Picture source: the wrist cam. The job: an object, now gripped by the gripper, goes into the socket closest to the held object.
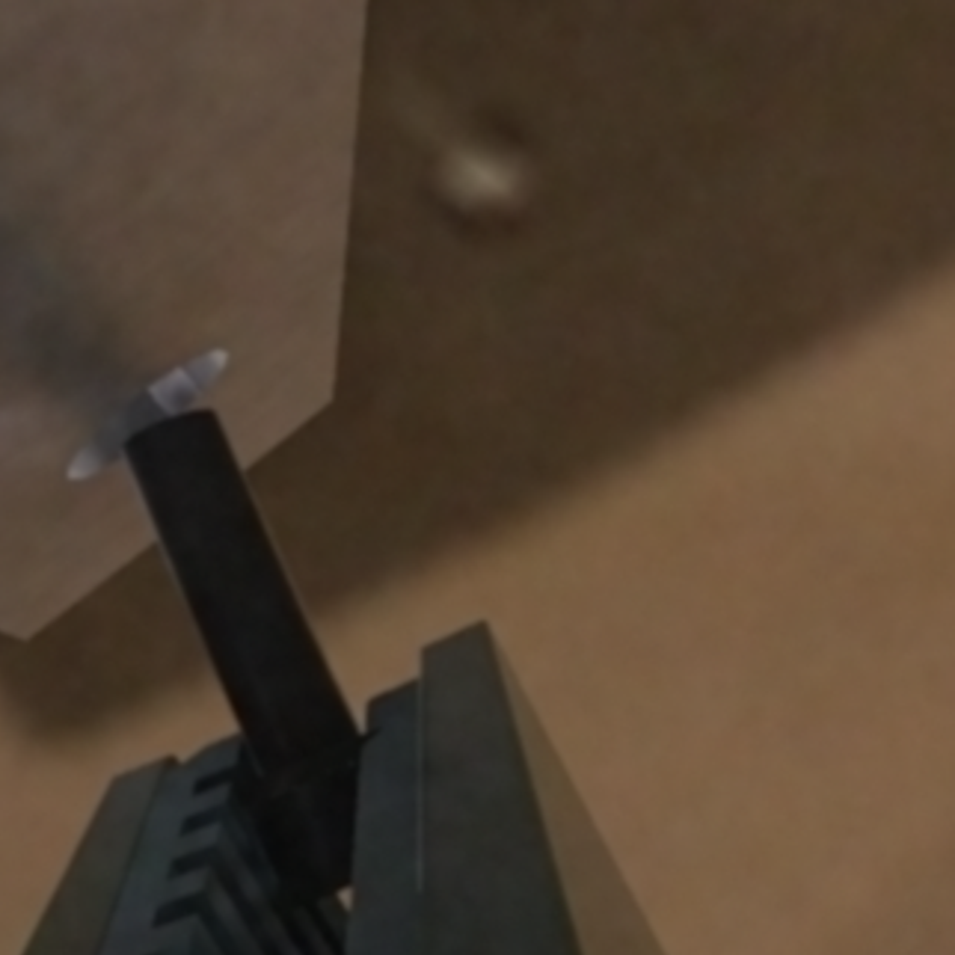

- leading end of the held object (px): [168, 430]
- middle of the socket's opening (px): [148, 416]
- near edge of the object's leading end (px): [160, 419]
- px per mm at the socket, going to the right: 20.3
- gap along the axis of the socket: 1.6 mm
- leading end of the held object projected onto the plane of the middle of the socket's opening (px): [147, 405]
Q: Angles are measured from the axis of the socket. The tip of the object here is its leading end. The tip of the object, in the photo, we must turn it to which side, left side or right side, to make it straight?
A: left
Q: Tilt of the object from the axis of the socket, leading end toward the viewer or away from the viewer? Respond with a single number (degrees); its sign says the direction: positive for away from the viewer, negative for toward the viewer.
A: +4
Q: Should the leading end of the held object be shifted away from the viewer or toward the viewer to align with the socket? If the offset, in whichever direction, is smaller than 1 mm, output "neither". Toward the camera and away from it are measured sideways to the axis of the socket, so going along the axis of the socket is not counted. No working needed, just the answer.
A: away
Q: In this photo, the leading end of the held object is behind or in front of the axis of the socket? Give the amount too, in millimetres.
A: in front, 2.0 mm
